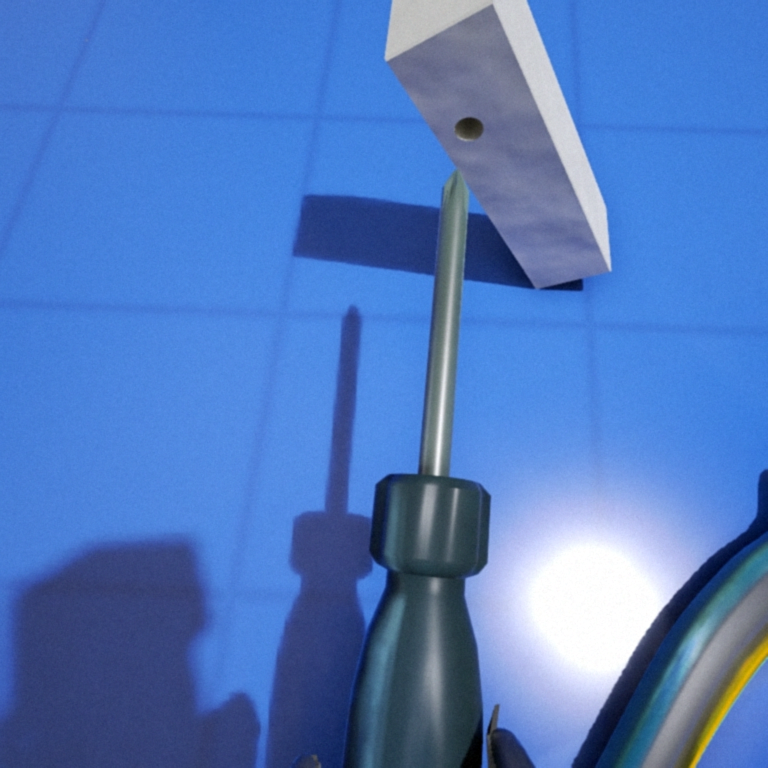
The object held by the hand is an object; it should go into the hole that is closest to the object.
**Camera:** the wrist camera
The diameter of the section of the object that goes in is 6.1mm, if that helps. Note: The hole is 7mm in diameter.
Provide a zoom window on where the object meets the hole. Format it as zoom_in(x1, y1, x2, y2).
zoom_in(370, 70, 610, 310)
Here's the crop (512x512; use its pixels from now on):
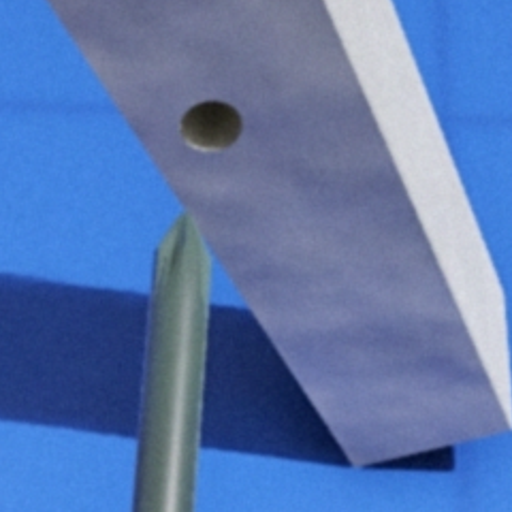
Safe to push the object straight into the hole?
No. Tilt the object's rear end 8 degrees towards the camera, pivoting on its leading end. Move the object 2.3 mm right and 2.8 mm away from the camera. Then guide it straight in.
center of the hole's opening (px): (211, 126)
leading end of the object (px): (185, 215)
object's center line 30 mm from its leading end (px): (165, 477)
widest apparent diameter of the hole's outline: 63 px
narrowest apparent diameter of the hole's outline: 50 px
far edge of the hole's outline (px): (209, 151)
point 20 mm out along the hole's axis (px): (205, 265)
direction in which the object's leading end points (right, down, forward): [0.10, -0.96, 0.26]
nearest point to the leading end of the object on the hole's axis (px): (206, 235)
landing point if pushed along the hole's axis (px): (191, 105)
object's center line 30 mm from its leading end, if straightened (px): (172, 456)
